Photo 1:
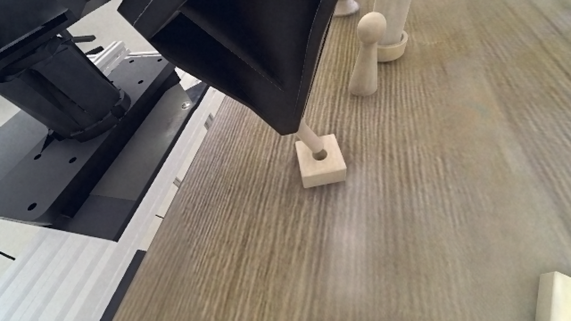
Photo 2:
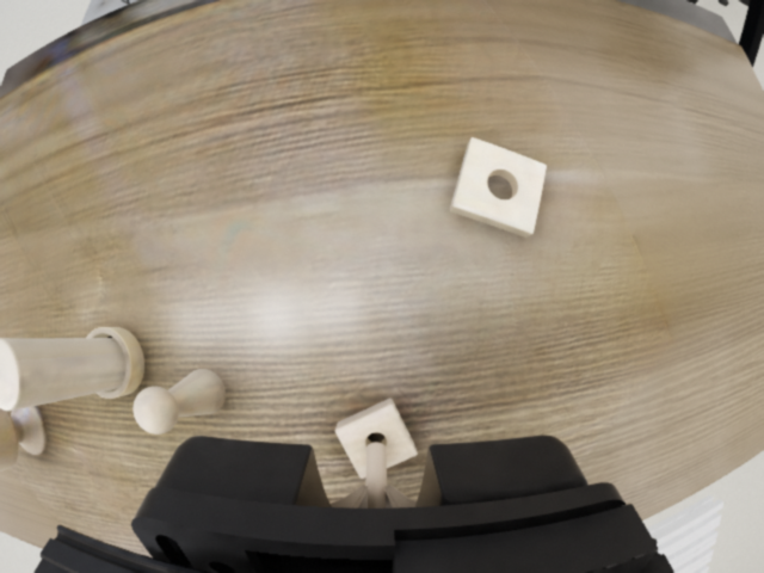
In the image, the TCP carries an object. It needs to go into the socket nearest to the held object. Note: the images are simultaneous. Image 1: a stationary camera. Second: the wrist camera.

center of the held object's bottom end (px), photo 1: (318, 148)
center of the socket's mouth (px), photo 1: (319, 154)
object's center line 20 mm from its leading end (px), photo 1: (299, 127)
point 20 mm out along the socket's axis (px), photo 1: (318, 133)
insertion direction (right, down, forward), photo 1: [0.16, 0.57, 0.81]
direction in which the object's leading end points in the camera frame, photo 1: [0.64, 0.58, 0.51]
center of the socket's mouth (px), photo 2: (376, 442)
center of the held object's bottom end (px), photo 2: (376, 447)
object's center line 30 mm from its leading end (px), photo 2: (375, 503)
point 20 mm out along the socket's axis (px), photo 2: (376, 457)
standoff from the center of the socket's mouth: 6.1 mm
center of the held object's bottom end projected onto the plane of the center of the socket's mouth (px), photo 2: (376, 443)
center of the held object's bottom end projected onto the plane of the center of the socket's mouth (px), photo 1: (318, 153)
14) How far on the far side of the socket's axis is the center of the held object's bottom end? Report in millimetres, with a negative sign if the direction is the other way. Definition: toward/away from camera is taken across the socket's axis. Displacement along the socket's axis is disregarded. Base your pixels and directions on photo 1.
0.2
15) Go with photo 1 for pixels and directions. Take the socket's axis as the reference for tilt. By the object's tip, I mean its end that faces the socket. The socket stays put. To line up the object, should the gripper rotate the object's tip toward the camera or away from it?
Rotate the tip 10.7° away from the camera.
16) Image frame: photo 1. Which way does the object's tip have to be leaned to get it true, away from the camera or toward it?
Away
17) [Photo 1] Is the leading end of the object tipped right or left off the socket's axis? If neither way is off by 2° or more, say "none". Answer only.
right
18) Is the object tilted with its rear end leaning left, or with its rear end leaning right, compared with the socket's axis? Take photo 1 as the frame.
left
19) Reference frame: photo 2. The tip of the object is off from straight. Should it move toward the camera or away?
away
